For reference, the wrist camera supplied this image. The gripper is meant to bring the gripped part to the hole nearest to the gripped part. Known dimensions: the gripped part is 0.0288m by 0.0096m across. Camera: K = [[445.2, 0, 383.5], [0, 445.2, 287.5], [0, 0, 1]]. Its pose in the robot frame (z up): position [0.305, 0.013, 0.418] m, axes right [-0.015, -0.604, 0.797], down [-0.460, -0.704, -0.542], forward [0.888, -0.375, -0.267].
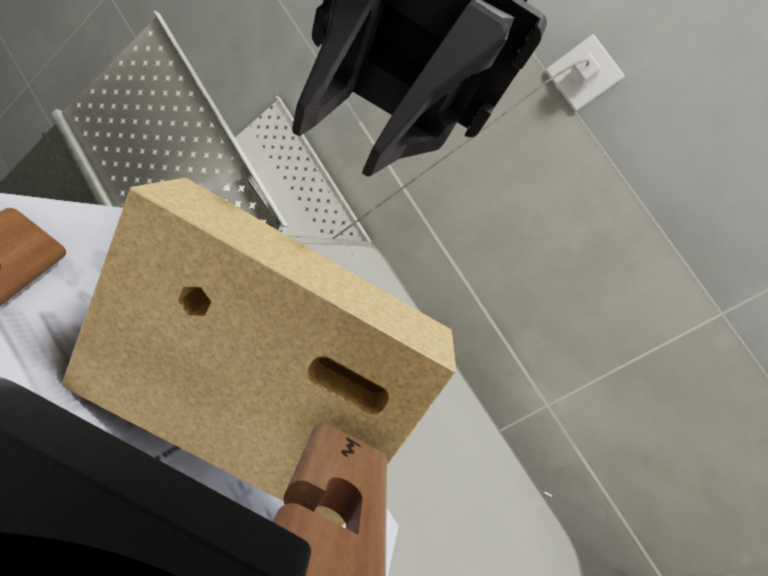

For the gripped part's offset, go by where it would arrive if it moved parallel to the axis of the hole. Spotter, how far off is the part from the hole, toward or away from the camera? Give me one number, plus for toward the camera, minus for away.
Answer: -16.0 mm
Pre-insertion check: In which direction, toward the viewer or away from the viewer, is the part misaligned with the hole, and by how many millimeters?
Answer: Away from the viewer, 16.0 mm
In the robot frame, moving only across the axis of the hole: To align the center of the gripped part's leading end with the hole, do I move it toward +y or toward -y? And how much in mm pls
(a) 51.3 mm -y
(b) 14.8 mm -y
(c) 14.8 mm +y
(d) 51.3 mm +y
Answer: c
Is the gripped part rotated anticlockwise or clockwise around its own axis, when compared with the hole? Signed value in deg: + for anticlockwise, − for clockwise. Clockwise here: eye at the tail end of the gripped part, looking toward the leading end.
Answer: +2
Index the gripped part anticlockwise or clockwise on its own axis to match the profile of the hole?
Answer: Clockwise
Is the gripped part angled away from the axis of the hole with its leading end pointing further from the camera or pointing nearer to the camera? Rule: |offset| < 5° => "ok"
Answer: Further
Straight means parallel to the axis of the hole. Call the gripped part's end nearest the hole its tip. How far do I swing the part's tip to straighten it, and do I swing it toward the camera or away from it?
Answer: 15°, toward the camera
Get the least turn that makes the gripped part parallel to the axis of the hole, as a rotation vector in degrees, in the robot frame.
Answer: [-2, -12, 9]
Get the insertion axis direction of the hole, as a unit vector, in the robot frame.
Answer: [0.98, -0.19, 0.00]
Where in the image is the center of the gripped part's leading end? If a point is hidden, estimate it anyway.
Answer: [348, 449]
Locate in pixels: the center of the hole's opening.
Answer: [348, 385]
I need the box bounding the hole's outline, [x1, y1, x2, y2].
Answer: [307, 356, 388, 414]
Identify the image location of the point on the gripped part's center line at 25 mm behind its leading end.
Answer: [340, 487]
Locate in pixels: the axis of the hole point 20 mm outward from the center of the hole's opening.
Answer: [337, 418]
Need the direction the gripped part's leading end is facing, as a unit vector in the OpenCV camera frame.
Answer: [0.01, -0.08, 1.00]
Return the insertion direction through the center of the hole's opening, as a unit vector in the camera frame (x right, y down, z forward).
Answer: [0.10, -0.32, 0.94]
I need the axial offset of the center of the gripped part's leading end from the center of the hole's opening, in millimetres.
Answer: 13.7 mm
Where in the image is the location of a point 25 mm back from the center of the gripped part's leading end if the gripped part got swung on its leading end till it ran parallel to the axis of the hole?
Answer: [334, 505]
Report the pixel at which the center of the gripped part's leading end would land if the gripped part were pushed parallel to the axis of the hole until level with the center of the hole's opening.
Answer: [354, 425]
